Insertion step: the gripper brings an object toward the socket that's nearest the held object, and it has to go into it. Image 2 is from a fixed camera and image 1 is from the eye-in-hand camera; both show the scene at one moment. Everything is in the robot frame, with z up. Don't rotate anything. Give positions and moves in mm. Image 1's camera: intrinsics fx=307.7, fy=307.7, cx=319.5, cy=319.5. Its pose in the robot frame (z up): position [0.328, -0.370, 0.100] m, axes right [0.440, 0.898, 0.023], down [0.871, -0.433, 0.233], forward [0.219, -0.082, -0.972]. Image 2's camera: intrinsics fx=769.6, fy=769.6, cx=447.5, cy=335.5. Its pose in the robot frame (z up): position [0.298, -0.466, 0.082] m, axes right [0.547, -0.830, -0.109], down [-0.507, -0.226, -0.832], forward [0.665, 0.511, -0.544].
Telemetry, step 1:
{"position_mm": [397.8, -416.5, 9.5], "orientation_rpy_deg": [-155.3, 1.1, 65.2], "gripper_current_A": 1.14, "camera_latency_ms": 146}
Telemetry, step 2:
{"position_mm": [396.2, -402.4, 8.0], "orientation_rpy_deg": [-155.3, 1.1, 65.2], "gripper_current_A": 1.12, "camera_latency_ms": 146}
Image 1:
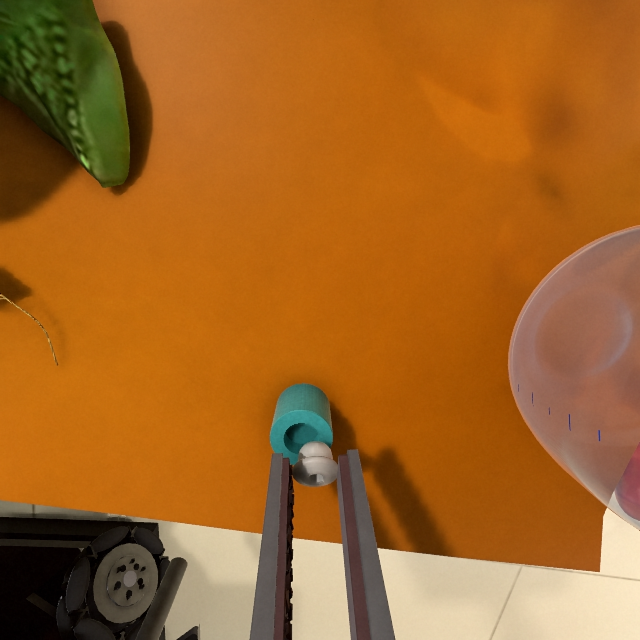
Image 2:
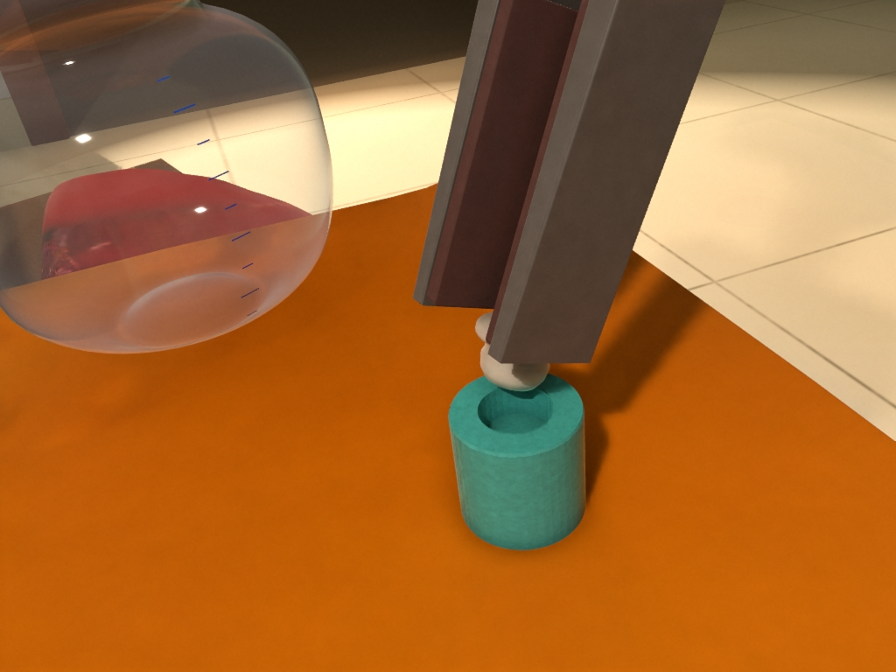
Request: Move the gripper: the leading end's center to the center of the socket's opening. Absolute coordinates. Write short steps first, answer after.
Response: Now at [396.2, -402.4, 8.0]
Move by [-4.8, -3.6, -2.4]
x: 396.2 - 4.8 = 391.4
y: -402.4 - 3.6 = -406.0
z: 8.0 - 2.4 = 5.6
=> [391.4, -406.0, 5.6]
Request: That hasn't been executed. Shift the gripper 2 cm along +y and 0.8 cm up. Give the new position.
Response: [396.2, -382.4, 16.0]
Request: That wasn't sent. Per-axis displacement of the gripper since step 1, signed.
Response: [-1.6, 14.1, -1.5]
